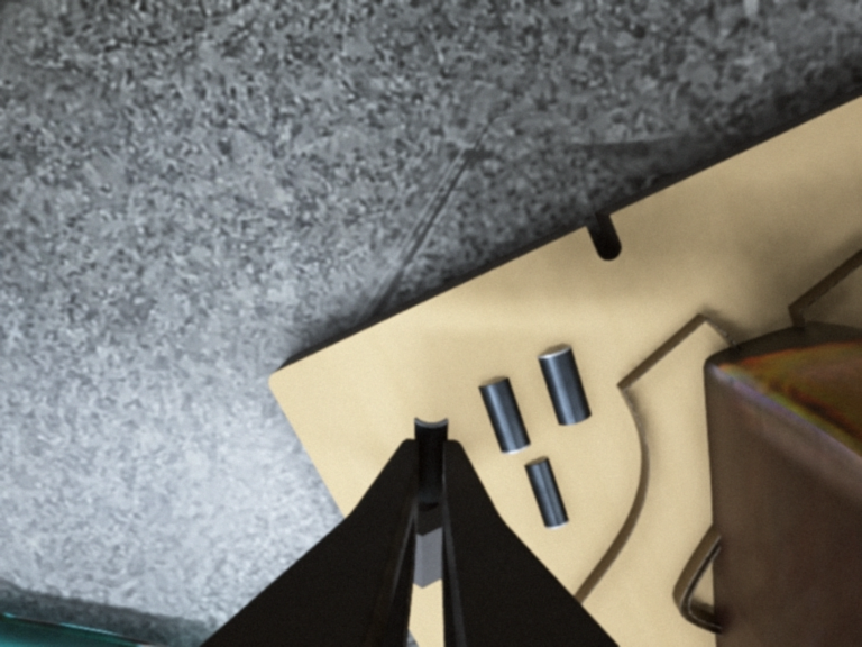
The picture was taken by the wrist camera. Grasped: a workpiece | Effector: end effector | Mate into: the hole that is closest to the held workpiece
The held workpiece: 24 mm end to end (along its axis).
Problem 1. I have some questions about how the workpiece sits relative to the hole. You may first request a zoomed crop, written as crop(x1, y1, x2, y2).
crop(350, 410, 530, 590)
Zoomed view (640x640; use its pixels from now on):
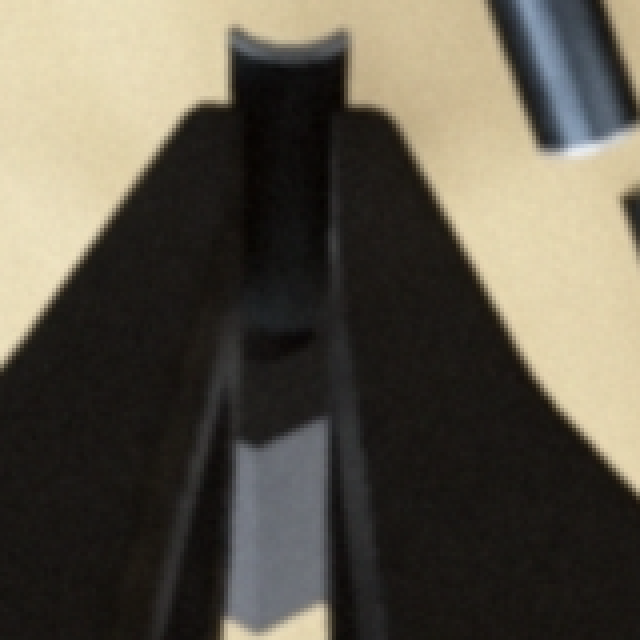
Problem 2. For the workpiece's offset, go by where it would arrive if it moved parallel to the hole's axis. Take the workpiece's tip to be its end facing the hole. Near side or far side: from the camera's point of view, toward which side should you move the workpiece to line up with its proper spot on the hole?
Far side
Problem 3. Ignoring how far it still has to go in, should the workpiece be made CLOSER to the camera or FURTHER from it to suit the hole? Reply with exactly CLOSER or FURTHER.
FURTHER
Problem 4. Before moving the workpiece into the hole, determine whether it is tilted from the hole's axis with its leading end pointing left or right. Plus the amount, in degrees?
0°
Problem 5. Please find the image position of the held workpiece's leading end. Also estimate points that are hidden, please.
[287, 317]
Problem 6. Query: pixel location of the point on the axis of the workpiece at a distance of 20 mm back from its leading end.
[288, 91]
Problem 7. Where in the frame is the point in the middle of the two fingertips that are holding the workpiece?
[288, 184]
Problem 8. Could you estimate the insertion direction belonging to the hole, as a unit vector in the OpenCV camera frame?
[0.00, 0.82, 0.57]
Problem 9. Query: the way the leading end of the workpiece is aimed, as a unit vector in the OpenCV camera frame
[0.00, 0.82, 0.57]
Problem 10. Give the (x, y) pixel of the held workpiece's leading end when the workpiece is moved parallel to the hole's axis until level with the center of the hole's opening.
[287, 401]
